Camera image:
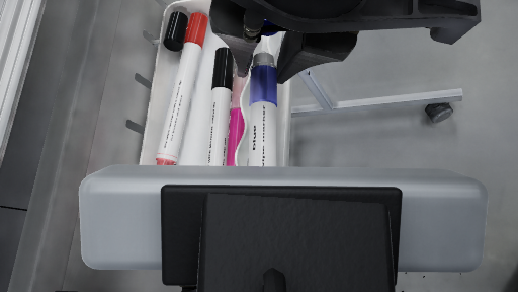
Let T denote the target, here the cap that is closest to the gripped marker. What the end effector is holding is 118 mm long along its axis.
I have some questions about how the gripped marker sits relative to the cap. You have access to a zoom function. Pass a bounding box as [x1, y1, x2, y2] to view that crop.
[180, 0, 350, 170]
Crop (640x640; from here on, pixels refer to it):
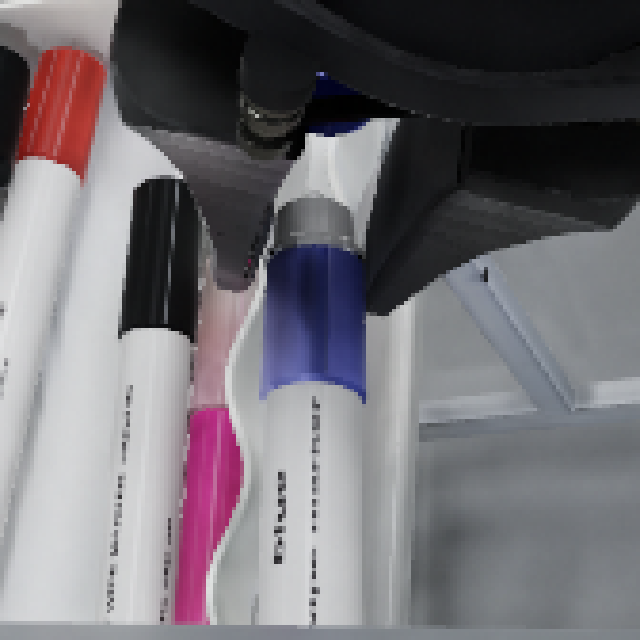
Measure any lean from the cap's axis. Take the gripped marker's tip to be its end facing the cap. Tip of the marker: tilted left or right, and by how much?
Left by 5°
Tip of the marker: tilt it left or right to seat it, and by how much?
Right by 5°
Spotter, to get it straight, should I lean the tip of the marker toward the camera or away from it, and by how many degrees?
Away from the camera, 7°
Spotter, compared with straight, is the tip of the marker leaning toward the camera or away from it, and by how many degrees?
Toward the camera, 7°
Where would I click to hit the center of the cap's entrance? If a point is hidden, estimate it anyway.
(326, 107)
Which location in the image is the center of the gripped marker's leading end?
(314, 193)
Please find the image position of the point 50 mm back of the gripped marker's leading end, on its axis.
(310, 466)
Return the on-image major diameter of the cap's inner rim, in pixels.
81 px
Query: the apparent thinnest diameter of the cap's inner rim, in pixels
58 px
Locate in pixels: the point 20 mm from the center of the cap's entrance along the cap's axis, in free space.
(316, 195)
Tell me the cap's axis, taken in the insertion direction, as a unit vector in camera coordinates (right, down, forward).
[0.10, -0.90, 0.42]
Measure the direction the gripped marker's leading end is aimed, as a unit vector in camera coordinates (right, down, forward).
[0.02, -0.95, 0.30]
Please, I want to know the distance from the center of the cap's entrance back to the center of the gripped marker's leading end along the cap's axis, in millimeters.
22 mm
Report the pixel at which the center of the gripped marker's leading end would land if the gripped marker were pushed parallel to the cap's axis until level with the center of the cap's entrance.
(326, 94)
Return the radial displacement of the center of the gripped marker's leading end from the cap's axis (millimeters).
3 mm
